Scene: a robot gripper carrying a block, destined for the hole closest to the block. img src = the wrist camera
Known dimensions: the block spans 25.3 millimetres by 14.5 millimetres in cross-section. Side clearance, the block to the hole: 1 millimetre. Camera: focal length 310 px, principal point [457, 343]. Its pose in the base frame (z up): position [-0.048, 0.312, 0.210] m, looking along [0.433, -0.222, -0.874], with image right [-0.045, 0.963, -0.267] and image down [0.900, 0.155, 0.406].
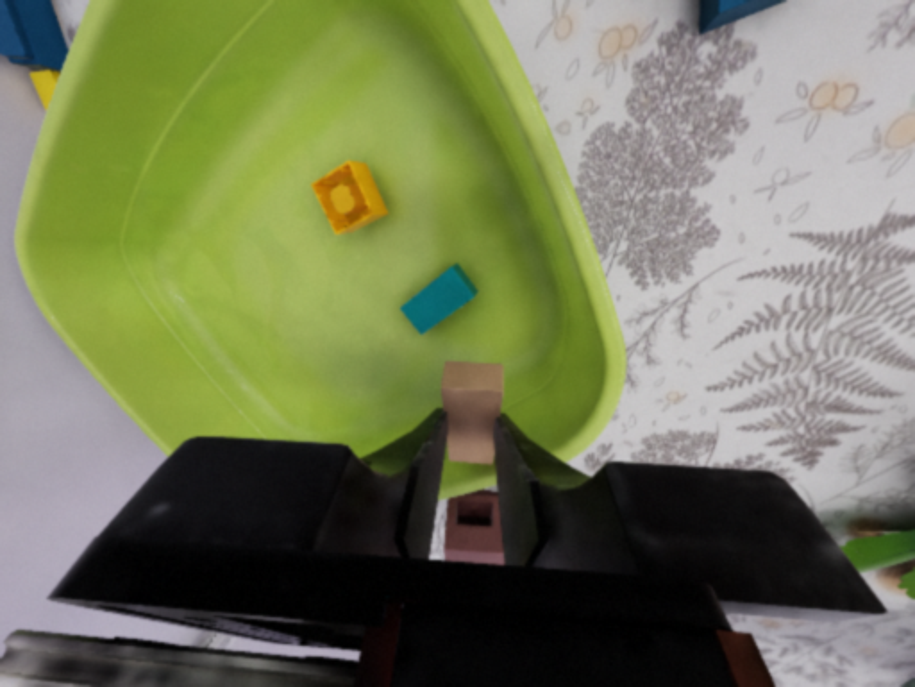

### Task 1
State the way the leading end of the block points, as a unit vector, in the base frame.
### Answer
[0.92, -0.04, -0.38]
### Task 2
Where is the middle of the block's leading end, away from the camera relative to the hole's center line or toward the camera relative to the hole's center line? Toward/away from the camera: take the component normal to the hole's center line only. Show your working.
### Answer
Leading end at [471, 451], hole at [474, 513]
Gap along the axis ≈ 75.4 mm
Pushed straight in, it lands at [470, 505]
Its miss has a component of 7.5 px away from the camera
Scale that way ≈ 1.42 px/mm
Offset = 7.5 / 1.42 = 5.3 mm
=> Away
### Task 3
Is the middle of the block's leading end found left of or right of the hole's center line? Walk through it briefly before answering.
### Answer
Leading end at [471, 451], hole at [474, 513]
Gap along the axis ≈ 75.4 mm
Pushed straight in, it lands at [470, 505]
Its miss has a component of 4.2 px left
Scale that way ≈ 1.35 px/mm
Offset = 4.2 / 1.35 = 3.1 mm
=> Left
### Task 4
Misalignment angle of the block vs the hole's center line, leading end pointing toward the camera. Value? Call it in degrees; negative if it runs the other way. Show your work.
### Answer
If it were straight, the block would be seen about 31° from end-on
It's seen about 23° from end-on
Its tail end leans 31 - 23 = 8° toward the camera, so its leading end points away from the camera
=> -8
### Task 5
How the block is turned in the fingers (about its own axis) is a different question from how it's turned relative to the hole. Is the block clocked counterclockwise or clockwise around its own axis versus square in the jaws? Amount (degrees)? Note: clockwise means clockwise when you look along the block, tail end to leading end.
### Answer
2 degrees clockwise
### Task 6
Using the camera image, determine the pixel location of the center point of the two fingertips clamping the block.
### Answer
[472, 404]
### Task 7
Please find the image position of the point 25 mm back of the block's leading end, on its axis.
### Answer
[471, 431]
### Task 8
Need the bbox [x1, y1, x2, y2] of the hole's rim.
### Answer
[455, 500, 493, 526]
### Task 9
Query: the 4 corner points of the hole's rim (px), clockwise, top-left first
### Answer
[456, 500], [492, 502], [493, 526], [455, 524]
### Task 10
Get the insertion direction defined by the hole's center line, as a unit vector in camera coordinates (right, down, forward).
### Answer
[0.02, 0.76, 0.65]
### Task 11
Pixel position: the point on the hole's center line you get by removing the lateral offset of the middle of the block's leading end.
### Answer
[476, 459]
